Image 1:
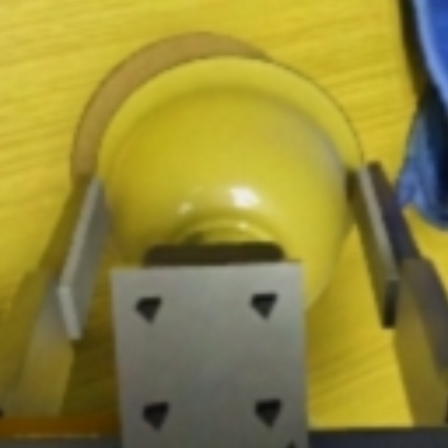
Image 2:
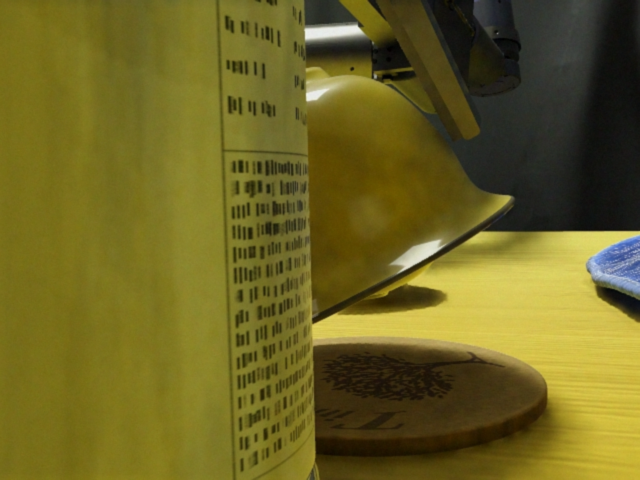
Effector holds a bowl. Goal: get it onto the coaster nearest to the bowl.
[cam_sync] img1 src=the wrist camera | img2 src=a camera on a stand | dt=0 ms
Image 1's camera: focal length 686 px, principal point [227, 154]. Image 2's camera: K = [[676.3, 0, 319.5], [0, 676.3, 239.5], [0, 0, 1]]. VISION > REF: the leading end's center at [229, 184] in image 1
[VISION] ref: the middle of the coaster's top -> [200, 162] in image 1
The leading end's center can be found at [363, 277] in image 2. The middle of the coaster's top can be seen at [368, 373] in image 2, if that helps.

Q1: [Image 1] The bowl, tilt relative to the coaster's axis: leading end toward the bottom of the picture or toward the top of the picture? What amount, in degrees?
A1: up, 8°
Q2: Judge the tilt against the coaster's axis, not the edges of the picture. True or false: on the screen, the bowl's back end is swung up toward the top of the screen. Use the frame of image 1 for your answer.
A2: False
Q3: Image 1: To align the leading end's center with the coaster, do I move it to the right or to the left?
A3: right
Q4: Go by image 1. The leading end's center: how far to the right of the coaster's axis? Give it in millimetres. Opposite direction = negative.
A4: -0.8
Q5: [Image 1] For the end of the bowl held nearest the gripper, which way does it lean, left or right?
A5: left
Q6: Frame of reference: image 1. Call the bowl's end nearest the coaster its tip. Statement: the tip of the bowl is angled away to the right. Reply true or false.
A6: true
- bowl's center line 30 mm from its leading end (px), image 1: [227, 228]
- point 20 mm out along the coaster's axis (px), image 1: [222, 177]
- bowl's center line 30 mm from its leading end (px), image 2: [313, 181]
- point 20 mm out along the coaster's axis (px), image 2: [367, 303]
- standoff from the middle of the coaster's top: 27.2 mm
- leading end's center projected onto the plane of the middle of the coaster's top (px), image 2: [365, 373]
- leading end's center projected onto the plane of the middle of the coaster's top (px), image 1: [198, 163]
